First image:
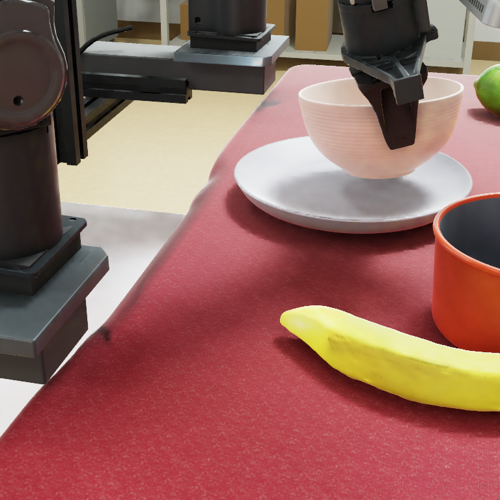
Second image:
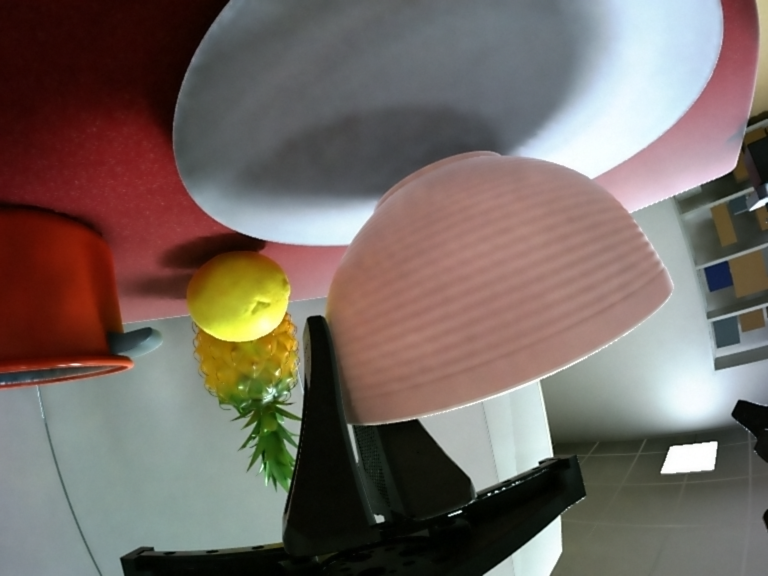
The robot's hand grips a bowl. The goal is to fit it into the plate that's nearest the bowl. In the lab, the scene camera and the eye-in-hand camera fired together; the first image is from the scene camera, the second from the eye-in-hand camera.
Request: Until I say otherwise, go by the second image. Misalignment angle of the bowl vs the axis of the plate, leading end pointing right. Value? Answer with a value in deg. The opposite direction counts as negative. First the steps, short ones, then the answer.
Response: Leading end at x=440, y=190
50 mm back along its center line: x=486, y=293
If it were straight, that would be at x=471, y=299
The difference has a component of 16.5 px right
At about 2.35 px/mm, that's 16.5 / 2.35 = 7.0 mm
Its rear end leans asin(7.0 / 50) = 8° that way, so its leading end points left
Final answer: -8
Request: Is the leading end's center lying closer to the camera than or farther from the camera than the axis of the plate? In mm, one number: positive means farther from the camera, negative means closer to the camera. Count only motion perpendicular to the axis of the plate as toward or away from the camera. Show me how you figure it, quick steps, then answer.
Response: The second image: leading end at x=440, y=190, plate at x=477, y=153
The first image: leading end at x=380, y=169, plate at x=351, y=172
Let g be the gap along the axis, d the offset away from the second image's camera, and s the offset to the right in the second image
s ≈ -20.4 mm
In the second image it looks 10.1 mm out along the axis: 0.91 g + 0.41 d + 0.03 s = 10.1
In the first image it looks 26.5 mm across the axis (right is positive): 0.66 d - 0.75 s = 26.5
Solving: g = 4.1 mm, d = 17.0 mm
Final answer: +17.0
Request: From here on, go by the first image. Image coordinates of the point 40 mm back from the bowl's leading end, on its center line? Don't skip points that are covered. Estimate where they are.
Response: x=379, y=127
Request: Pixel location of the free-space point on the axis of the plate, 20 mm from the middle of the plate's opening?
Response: x=353, y=152
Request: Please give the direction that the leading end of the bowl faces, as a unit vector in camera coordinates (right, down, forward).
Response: [0.08, 0.94, 0.34]
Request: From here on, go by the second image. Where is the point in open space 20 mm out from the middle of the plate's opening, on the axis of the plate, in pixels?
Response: x=493, y=198
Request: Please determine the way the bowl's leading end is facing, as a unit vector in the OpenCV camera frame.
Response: [-0.36, -0.92, 0.17]
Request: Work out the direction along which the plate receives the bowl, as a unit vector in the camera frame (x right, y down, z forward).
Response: [-0.24, -0.96, 0.14]
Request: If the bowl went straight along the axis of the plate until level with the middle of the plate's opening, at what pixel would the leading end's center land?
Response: x=437, y=182
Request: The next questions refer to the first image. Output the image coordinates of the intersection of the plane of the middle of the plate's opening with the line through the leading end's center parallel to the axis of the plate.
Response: x=380, y=174
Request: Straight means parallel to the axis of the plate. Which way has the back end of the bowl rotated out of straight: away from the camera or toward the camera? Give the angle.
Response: Away from the camera, 6°
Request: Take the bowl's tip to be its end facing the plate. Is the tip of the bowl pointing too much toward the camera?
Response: Yes
